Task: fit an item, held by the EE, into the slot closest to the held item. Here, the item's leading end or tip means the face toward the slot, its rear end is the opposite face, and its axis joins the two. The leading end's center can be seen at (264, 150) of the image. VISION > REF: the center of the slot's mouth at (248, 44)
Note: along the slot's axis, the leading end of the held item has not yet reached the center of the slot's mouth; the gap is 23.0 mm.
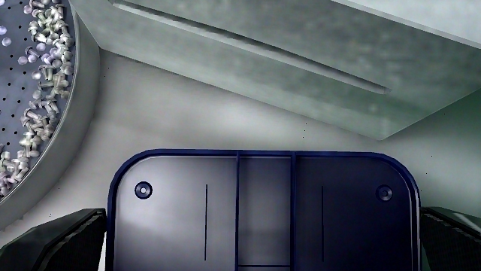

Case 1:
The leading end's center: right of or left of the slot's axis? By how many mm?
right, 11.3 mm

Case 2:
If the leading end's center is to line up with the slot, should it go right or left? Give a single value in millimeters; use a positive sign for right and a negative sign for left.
-11.3

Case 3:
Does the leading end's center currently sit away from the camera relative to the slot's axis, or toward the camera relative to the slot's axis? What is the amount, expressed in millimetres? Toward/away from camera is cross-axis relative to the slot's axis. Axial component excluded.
toward, 1.0 mm

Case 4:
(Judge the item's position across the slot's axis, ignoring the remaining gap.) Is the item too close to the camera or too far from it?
Too close

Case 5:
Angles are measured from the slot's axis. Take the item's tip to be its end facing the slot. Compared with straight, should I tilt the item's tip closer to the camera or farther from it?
Farther from the camera.

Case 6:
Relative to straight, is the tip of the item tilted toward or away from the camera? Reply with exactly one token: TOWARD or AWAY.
TOWARD

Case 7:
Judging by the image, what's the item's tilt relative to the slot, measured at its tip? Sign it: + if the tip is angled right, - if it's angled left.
-18°

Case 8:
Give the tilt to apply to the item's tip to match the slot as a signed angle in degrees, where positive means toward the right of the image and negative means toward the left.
+18°

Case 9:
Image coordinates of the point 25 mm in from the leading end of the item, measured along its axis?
(263, 263)

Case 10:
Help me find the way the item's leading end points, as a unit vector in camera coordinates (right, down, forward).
[0.01, -0.99, 0.10]

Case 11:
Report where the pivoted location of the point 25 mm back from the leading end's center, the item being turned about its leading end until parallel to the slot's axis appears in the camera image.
(229, 258)

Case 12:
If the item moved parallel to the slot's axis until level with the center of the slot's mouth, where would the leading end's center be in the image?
(294, 58)
